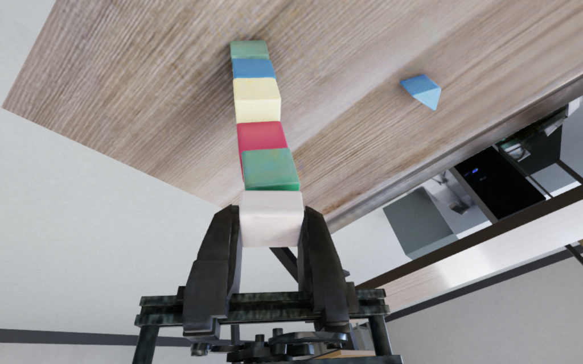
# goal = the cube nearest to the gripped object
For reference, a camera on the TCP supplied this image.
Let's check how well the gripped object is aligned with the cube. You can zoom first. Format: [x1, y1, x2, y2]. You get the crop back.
[180, 130, 310, 260]
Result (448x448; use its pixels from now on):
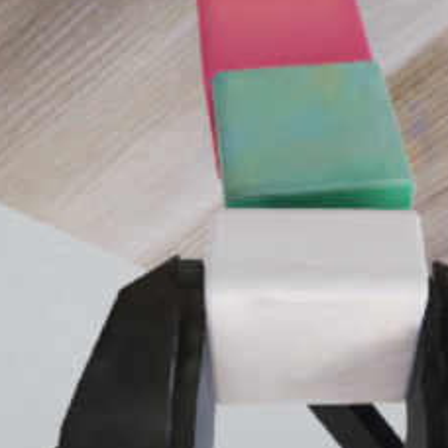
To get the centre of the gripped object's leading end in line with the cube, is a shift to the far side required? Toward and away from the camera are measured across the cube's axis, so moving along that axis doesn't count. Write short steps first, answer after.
Leading end at (312, 268), cube at (321, 251)
Gap along the axis ≈ 7.8 mm
Pushed straight on, it lands at (306, 228)
Its miss has a component of 24.6 px to the near side
Scale that way ≈ 3.84 px/mm
Offset = 24.6 / 3.84 = 6.4 mm
So: Yes
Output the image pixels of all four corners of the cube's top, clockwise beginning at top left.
(223, 199), (418, 181), (402, 294), (234, 312)
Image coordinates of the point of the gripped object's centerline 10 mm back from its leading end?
(313, 324)
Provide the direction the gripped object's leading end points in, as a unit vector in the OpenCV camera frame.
[-0.06, -0.74, 0.66]
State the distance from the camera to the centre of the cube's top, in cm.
14.9 cm
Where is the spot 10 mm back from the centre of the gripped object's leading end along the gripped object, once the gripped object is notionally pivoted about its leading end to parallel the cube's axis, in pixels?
(321, 323)
